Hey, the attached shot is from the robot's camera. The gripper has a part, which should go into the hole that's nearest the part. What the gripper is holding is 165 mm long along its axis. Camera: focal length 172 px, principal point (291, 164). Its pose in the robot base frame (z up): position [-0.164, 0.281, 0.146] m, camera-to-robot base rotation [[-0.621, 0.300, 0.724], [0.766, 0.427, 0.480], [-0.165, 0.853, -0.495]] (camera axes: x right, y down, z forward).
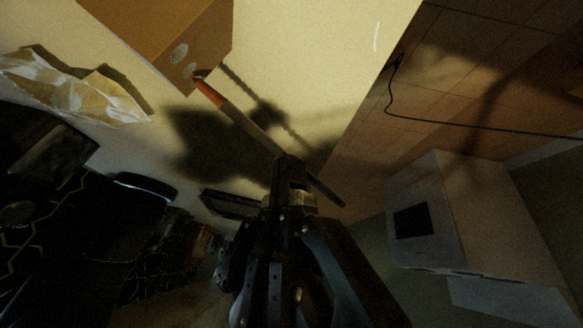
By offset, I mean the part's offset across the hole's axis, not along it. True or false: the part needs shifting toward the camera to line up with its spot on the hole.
False
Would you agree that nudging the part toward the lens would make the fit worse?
Yes
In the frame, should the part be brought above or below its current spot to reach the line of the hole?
Above
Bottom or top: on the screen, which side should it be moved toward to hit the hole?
top
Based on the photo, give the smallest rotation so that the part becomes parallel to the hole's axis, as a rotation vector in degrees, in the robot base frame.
[9, -2, 9]
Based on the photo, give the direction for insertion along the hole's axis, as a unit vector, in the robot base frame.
[0.00, -0.97, -0.24]
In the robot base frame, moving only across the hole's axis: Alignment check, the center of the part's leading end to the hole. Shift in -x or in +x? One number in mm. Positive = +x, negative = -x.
0
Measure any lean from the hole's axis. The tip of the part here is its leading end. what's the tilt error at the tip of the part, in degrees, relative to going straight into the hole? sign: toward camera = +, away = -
+13°
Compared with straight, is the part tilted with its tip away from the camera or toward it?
It's tilted with its tip toward the camera.
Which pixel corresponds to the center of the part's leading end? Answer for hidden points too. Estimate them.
(191, 77)
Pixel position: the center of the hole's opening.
(189, 70)
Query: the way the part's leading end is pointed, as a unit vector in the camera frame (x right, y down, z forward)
[-0.64, -0.54, -0.55]
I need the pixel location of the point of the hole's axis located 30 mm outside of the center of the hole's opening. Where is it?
(236, 111)
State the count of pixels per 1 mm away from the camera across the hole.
0.8
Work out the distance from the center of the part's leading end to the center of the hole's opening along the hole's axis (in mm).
4
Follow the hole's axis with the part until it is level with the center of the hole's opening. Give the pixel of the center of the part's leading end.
(185, 72)
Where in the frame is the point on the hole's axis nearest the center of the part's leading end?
(195, 75)
